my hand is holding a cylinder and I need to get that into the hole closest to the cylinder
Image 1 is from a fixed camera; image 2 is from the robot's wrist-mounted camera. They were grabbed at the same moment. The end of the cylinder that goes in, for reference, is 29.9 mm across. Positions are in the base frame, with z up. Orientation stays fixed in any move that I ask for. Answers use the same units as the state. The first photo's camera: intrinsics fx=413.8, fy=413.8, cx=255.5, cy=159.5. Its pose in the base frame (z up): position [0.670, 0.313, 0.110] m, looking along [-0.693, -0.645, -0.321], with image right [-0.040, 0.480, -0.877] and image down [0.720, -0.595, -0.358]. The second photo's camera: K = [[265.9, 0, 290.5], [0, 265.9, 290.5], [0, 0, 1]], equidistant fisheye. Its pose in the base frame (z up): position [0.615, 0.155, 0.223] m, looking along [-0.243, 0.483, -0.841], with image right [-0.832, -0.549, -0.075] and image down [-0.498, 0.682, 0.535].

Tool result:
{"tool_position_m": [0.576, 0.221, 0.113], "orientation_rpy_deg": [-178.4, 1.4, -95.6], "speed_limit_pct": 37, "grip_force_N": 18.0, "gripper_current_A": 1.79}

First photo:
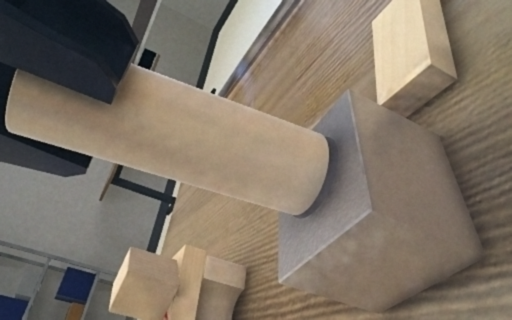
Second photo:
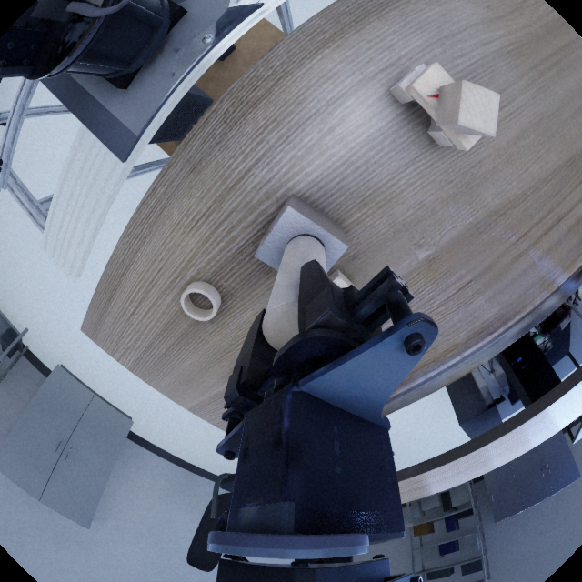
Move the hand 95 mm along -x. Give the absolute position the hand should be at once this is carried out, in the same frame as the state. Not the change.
[0.481, 0.221, 0.113]
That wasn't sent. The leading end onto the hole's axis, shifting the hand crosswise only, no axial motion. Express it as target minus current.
[0.000, 0.000, 0.000]
